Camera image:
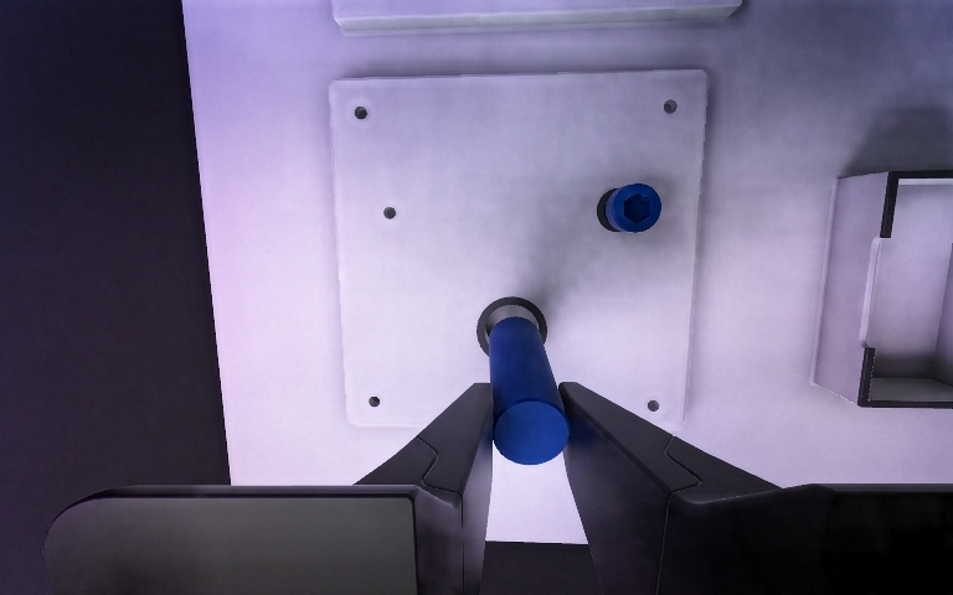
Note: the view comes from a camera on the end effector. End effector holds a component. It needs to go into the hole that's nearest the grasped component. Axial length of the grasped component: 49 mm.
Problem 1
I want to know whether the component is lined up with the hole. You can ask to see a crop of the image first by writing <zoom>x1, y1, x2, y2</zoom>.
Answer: <zoom>420, 250, 630, 460</zoom>
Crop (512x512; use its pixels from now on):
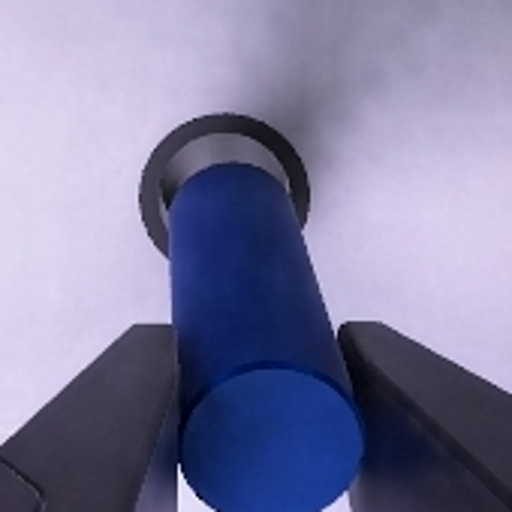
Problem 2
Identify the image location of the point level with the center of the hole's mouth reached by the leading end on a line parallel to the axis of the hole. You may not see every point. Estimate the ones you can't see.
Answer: [230, 213]
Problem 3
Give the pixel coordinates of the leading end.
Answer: [231, 220]
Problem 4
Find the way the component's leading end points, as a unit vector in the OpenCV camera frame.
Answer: [0.01, -0.30, 0.95]
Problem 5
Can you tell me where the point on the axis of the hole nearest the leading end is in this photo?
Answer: [224, 204]
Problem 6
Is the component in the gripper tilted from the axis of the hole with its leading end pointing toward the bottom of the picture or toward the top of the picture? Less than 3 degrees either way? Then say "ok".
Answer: up
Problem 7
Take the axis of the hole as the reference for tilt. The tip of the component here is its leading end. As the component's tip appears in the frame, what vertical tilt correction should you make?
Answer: Tip tilted down
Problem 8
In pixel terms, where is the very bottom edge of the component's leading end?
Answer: [229, 278]
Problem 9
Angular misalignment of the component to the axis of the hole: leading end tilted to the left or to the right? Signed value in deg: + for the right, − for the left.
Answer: -2.5
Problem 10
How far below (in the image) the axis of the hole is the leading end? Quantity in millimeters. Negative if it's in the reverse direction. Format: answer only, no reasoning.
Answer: 2.0
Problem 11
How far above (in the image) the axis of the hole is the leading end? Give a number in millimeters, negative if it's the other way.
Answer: -2.0
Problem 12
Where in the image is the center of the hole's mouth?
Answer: [224, 198]
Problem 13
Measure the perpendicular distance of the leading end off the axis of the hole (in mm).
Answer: 2.2
